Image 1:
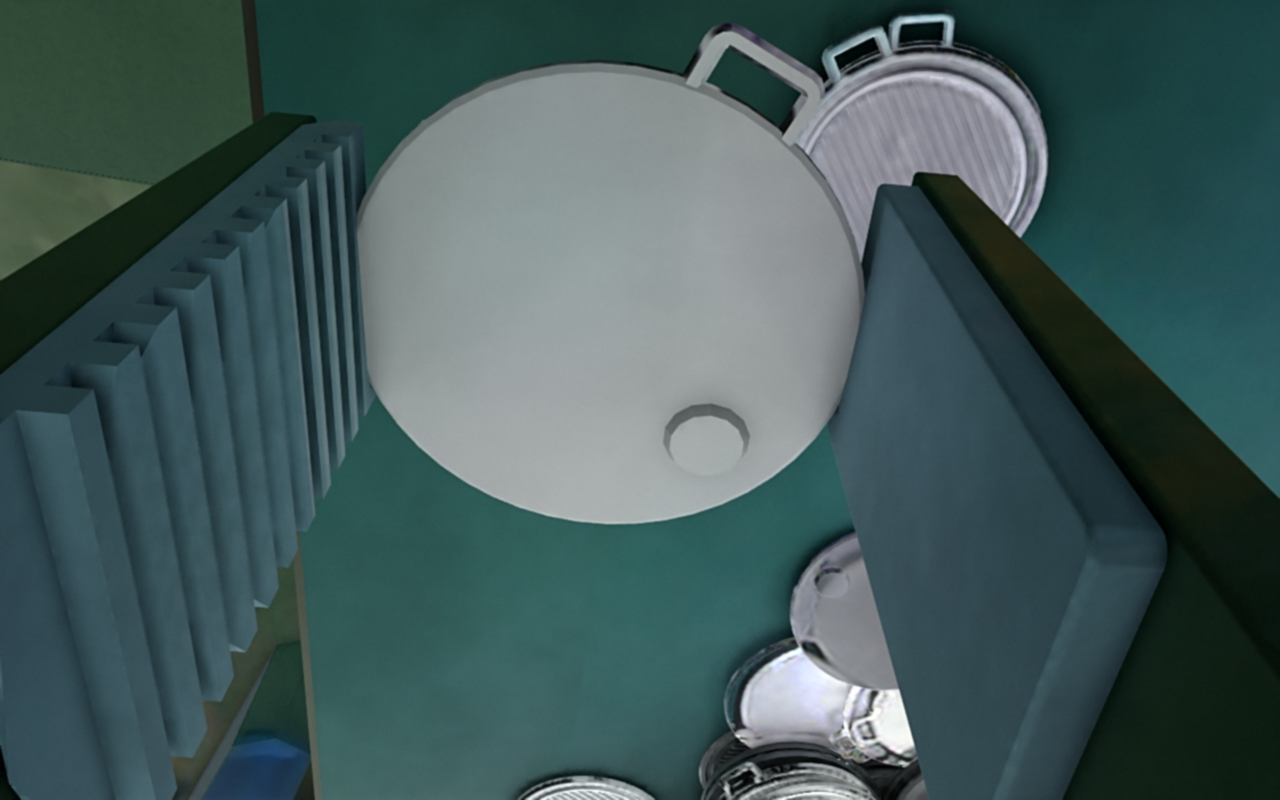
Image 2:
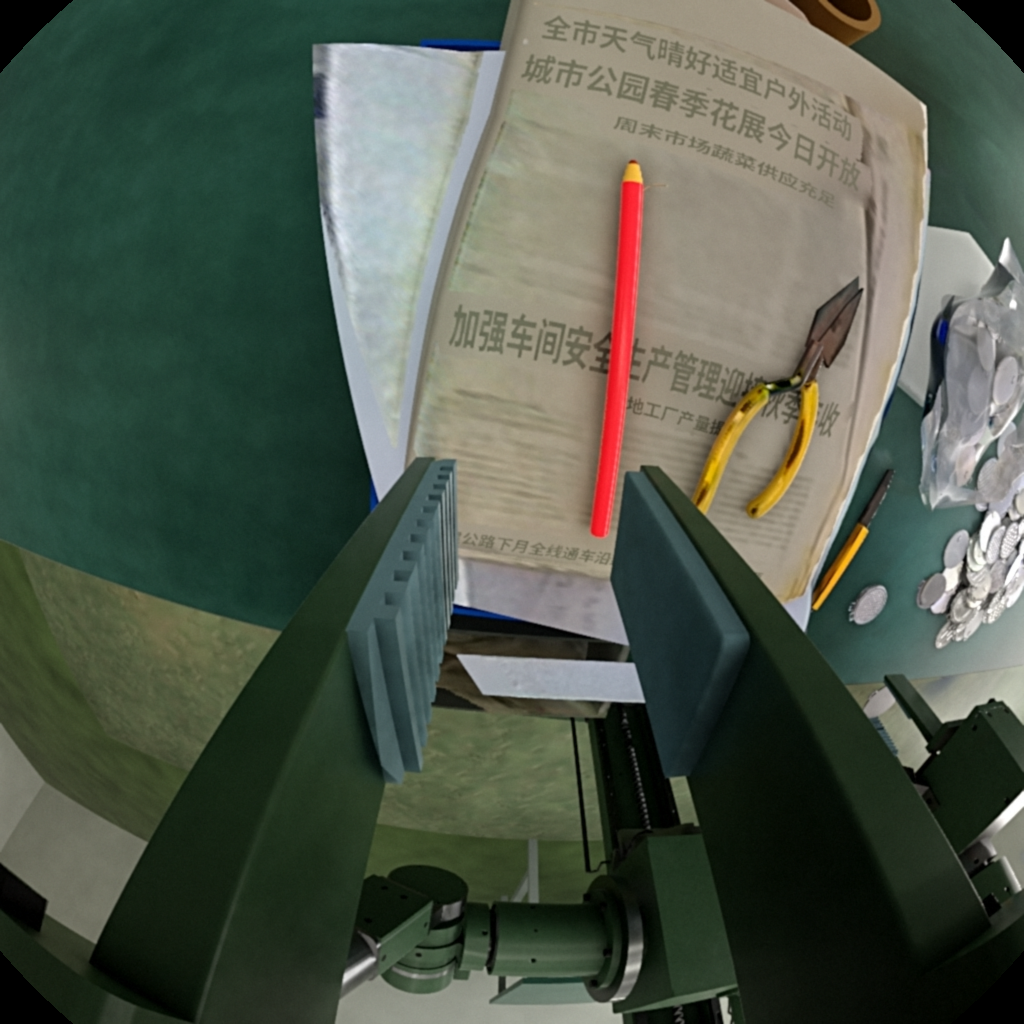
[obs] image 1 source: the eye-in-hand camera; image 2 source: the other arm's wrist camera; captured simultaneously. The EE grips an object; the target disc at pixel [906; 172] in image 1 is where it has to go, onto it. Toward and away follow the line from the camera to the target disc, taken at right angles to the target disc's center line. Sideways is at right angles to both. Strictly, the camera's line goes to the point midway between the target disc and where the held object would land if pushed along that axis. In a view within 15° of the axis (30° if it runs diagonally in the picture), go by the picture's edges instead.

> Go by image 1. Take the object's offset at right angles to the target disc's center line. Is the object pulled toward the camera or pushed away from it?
pulled

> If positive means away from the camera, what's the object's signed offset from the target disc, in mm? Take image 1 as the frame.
-31 mm

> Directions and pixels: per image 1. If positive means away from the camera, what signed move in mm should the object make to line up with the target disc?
+31 mm

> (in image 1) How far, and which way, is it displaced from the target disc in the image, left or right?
33 mm left

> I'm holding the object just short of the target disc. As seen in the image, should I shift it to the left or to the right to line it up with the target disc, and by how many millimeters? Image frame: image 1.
To the right, 33 mm
